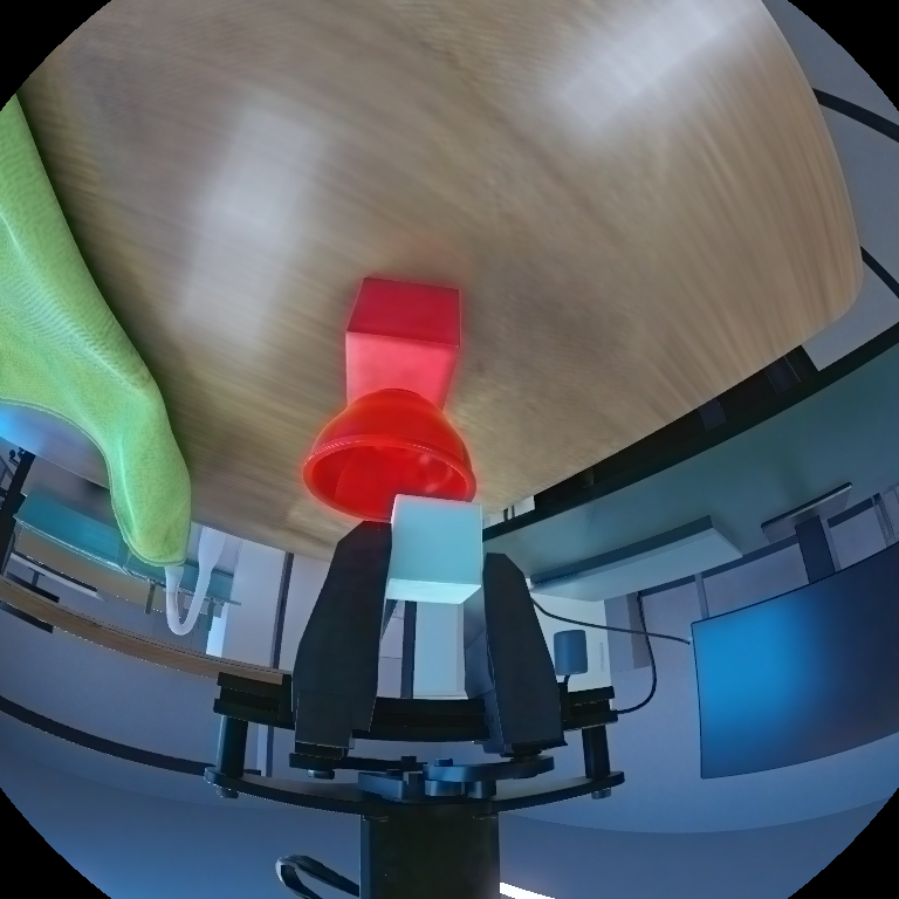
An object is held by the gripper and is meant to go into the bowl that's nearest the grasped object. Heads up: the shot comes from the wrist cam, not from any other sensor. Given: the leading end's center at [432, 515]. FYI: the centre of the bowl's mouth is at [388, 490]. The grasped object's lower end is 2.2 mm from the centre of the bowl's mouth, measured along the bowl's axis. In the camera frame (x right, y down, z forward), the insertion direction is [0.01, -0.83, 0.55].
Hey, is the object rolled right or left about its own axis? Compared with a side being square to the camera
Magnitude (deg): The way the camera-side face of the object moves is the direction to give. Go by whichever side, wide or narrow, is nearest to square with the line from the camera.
right, 9°

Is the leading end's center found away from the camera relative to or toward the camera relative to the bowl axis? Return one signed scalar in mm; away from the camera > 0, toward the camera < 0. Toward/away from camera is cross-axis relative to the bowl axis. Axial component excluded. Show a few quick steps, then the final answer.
Leading end at [432, 515], bowl at [388, 490]
Gap along the axis ≈ 2.2 mm
Pushed straight in, it lands at [432, 508]
Its miss has a component of 14.7 px away from the camera
Scale that way ≈ 1.55 px/mm
Offset = 14.7 / 1.55 = 9.5 mm
Answer: 9.5

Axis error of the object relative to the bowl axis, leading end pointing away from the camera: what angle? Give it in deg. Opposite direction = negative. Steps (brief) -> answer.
Leading end at [432, 515]
20 mm back along its center line: [429, 582]
If it were straight, that would be at [429, 582]
The difference has a component of 0.3 px toward the camera
At about 0.89 px/mm, that's 0.3 / 0.89 = 0.3 mm
Its tail end leans asin(0.3 / 20) = 1° that way, so its leading end points away from the camera
Answer: 1

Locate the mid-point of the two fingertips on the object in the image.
[430, 564]

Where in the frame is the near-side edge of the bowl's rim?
[386, 447]

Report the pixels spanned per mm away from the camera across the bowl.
1.7

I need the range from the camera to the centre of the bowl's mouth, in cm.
10.5 cm

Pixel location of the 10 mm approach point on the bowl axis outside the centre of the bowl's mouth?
[385, 525]

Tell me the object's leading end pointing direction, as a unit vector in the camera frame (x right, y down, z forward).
[0.01, -0.83, 0.56]
